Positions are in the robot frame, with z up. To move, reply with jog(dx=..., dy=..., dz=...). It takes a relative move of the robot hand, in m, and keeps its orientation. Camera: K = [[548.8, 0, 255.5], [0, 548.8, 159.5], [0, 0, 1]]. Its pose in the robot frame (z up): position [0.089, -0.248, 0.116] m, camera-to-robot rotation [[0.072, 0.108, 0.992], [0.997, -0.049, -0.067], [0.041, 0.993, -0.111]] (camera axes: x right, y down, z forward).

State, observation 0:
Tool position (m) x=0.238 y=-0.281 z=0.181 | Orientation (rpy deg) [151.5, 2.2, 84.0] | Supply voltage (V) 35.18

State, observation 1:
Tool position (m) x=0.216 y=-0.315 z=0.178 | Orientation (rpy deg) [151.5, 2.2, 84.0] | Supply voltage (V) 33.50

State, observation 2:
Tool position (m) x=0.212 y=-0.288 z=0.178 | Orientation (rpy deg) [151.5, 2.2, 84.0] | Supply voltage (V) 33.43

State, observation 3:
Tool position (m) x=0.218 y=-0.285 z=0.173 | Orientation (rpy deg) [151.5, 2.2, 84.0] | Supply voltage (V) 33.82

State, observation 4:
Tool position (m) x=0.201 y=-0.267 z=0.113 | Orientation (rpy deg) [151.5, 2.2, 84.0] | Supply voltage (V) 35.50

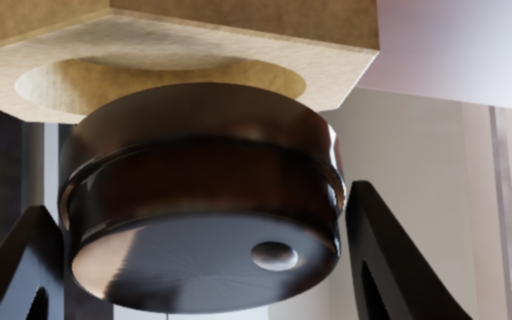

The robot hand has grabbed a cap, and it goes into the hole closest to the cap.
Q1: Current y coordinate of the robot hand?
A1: -0.267 m
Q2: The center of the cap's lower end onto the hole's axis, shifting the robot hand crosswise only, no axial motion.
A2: jog(dx=-0.001, dy=-0.008, dz=0.000)
